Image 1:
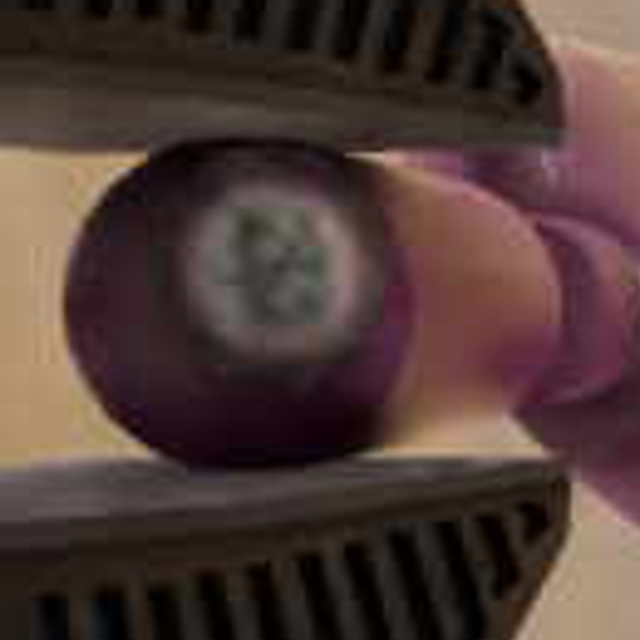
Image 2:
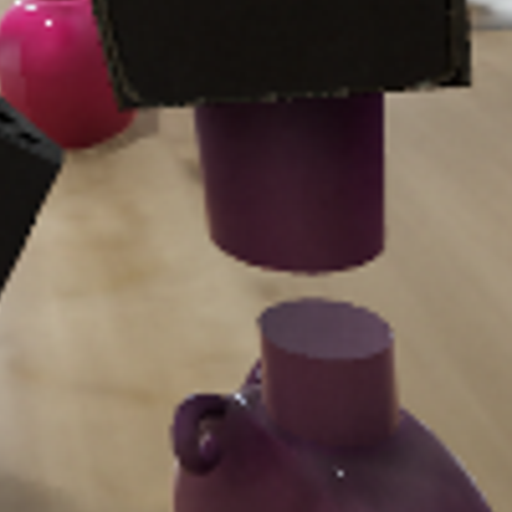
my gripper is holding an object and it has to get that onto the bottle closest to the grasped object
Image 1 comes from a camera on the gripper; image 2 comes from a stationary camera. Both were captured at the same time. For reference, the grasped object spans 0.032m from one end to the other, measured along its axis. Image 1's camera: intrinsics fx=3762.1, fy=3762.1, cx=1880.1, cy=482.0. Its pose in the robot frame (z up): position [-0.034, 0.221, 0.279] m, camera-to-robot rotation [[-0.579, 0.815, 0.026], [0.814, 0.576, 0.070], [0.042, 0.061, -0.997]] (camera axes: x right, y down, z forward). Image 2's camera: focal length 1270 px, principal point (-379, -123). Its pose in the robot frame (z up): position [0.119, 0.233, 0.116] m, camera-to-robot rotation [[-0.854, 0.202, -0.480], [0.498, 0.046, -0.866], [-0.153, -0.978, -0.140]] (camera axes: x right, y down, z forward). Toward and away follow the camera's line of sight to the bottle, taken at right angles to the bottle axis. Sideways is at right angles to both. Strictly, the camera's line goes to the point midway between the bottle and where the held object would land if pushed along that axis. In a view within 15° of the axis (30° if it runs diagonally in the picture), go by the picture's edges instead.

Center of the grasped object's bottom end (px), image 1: (433, 307)
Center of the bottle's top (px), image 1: (512, 312)
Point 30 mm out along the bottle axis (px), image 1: (331, 321)
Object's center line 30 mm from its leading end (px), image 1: (236, 305)
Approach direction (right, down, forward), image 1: [-0.04, -0.06, 1.00]
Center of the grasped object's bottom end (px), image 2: (294, 241)
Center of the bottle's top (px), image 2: (323, 327)
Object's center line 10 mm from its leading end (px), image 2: (287, 142)
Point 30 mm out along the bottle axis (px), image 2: (299, 27)
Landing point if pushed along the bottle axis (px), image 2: (301, 324)
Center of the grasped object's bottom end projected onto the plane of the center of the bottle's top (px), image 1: (481, 305)
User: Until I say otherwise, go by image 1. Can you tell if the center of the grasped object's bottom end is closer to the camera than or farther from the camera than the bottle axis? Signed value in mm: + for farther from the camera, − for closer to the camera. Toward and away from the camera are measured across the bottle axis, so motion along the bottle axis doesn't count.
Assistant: 1.9
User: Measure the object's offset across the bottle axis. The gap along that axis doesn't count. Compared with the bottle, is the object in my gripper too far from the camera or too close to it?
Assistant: It's too far from the camera.
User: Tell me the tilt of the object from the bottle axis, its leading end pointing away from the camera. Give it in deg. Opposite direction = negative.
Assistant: 1
